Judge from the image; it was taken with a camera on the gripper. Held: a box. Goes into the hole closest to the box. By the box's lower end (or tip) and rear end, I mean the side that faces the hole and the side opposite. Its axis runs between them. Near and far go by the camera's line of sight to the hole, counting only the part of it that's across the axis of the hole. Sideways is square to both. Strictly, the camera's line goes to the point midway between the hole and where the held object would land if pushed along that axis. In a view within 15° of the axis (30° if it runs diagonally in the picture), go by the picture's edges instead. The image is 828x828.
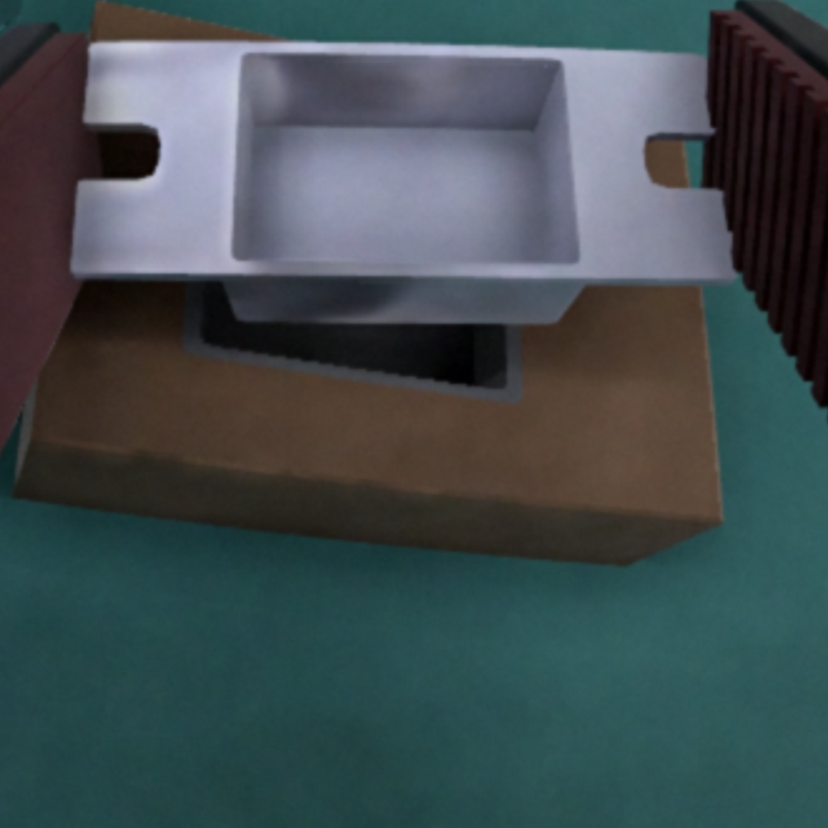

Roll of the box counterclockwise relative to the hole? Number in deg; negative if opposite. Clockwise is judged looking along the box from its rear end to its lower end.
2
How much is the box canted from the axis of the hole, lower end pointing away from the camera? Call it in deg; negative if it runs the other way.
13
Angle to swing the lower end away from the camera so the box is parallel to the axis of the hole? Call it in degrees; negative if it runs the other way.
-13
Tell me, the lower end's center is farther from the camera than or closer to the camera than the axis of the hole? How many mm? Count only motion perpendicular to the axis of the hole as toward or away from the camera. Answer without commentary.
0 mm
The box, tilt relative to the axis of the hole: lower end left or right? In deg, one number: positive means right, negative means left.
13
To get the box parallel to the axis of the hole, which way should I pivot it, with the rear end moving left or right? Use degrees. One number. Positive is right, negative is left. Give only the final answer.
13
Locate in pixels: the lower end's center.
(395, 221)
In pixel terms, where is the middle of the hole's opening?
(362, 263)
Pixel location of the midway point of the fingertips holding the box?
(400, 111)
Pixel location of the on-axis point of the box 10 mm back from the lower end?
(402, 176)
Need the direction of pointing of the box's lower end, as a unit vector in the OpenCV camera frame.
[-0.03, 0.39, 0.92]
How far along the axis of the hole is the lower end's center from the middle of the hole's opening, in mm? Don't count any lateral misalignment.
11 mm
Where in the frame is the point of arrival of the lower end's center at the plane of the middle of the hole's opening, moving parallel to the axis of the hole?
(360, 266)
